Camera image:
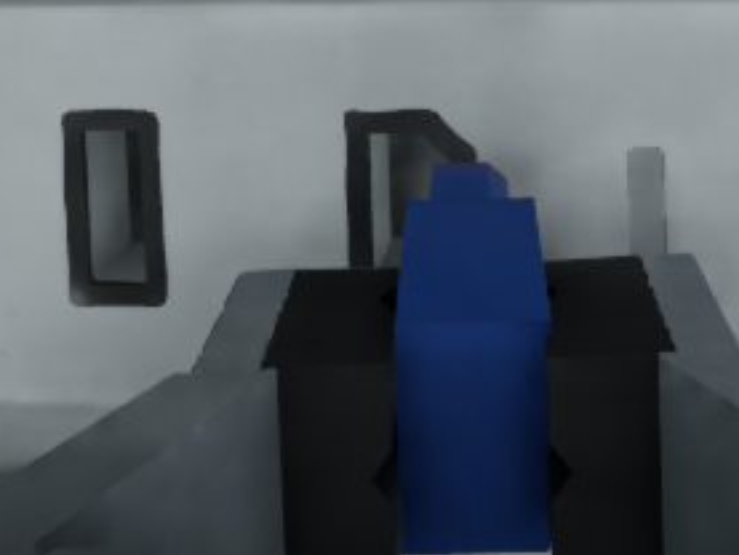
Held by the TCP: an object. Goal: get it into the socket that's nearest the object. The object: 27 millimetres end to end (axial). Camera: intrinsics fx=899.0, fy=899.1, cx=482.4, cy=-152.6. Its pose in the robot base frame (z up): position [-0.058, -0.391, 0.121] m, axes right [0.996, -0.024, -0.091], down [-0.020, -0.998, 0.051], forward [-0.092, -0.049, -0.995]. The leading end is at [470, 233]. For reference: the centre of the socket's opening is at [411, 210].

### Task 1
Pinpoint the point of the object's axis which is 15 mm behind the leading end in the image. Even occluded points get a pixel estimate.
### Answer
[471, 333]
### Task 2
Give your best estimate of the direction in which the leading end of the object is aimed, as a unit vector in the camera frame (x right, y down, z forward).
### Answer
[-0.02, -0.19, 0.98]
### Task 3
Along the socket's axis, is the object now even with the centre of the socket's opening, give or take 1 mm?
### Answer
no
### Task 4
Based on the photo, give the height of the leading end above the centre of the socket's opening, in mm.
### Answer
9.0
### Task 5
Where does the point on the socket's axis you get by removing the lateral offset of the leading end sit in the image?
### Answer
[397, 247]
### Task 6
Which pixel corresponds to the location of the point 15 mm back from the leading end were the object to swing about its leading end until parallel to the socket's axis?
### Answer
[452, 312]
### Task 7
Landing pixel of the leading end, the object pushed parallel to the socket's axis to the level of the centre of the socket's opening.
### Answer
[478, 197]
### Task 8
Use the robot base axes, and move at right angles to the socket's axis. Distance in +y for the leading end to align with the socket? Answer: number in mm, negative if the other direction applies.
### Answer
-1.7
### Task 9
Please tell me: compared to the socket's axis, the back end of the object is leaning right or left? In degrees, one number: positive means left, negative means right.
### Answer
-9
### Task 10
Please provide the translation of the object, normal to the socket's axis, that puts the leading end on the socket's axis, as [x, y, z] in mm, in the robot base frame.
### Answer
[-8.0, -1.7, 0.0]
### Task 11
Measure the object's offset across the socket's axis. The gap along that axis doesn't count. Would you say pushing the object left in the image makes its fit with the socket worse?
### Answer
No
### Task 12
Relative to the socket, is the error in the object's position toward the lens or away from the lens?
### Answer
Toward the lens
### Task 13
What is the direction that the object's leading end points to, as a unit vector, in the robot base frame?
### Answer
[-0.11, 0.14, -0.98]
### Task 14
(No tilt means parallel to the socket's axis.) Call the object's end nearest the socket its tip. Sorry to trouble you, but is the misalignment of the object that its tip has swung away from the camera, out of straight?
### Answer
No
